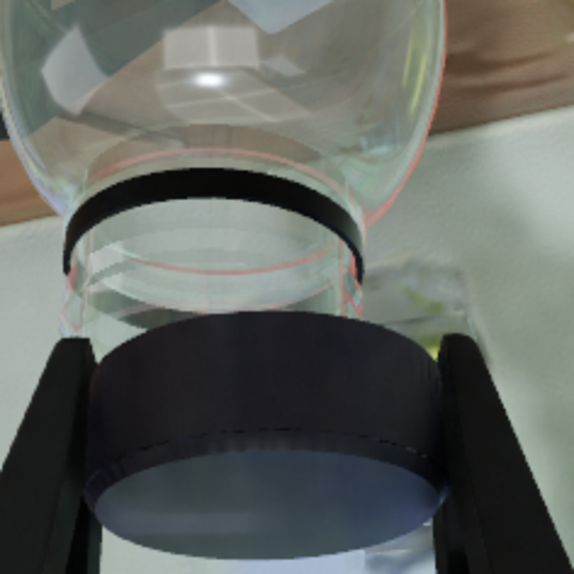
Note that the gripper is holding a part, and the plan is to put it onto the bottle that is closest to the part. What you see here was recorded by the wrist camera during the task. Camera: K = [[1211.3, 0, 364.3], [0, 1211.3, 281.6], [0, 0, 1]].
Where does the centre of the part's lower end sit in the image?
(267, 390)
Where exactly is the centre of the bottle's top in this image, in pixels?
(212, 366)
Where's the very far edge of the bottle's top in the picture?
(213, 421)
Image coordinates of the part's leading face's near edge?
(273, 309)
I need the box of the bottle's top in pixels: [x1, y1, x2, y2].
[62, 298, 358, 421]
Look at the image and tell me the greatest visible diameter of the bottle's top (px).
296
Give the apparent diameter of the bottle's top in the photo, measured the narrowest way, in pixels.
122
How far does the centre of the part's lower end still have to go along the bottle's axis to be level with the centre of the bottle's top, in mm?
9.6 mm
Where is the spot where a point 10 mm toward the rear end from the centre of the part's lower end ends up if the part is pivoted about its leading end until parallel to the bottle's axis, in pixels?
(266, 476)
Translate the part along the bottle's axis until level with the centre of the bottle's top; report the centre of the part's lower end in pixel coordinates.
(268, 313)
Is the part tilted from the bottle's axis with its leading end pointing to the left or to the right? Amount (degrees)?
1° left
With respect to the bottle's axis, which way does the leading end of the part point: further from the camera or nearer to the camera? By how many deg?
1° further
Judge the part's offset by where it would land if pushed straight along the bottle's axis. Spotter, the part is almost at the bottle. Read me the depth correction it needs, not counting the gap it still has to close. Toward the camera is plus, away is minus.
-14.9 mm
